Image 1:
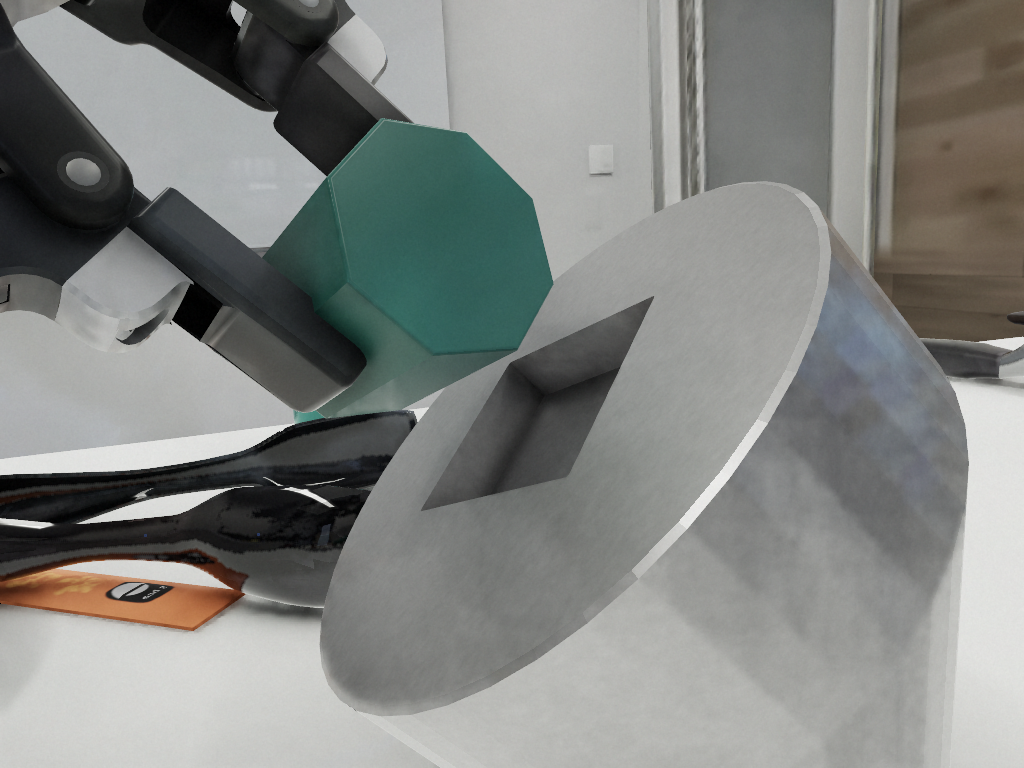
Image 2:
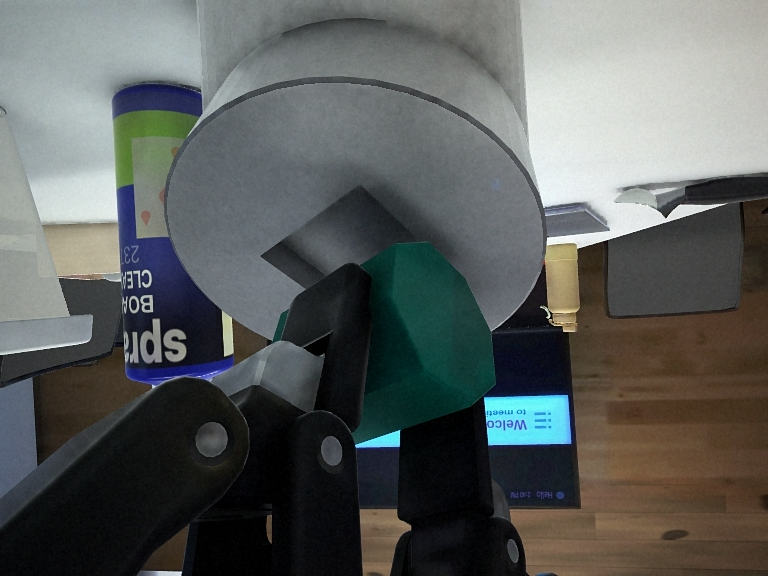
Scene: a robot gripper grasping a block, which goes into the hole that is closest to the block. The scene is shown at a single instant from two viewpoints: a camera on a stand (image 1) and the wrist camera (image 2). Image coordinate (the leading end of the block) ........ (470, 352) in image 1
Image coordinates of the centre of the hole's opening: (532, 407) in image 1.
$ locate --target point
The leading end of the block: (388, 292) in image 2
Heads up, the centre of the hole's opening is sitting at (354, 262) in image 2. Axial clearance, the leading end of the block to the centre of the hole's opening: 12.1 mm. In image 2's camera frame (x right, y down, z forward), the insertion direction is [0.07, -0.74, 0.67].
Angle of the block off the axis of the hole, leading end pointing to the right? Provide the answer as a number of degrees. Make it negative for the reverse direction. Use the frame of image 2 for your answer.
1

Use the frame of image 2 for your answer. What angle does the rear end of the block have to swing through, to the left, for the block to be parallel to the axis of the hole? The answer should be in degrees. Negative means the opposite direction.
-1

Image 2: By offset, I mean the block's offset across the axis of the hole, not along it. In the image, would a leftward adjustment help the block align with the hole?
Yes

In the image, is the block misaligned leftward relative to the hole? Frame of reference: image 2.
No

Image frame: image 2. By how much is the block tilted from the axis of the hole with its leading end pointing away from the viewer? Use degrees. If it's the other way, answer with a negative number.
2

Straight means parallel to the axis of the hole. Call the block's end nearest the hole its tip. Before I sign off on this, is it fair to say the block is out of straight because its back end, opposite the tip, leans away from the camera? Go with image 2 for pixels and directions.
No

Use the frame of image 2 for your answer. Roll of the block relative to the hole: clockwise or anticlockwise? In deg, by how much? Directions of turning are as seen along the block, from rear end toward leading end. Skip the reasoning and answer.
1° anticlockwise

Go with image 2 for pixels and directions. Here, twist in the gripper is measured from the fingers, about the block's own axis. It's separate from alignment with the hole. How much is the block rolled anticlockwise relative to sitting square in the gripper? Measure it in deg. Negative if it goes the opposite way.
1

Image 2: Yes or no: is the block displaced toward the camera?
Yes

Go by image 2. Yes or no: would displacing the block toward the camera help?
No
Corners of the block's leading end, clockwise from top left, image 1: (438, 349), (558, 277), (515, 356), (395, 416)
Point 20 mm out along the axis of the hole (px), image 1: (450, 330)
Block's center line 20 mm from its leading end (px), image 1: (387, 279)
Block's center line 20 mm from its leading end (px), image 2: (381, 350)
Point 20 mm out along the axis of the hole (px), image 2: (345, 315)
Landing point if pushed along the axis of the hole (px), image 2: (391, 261)
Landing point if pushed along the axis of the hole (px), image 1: (516, 394)
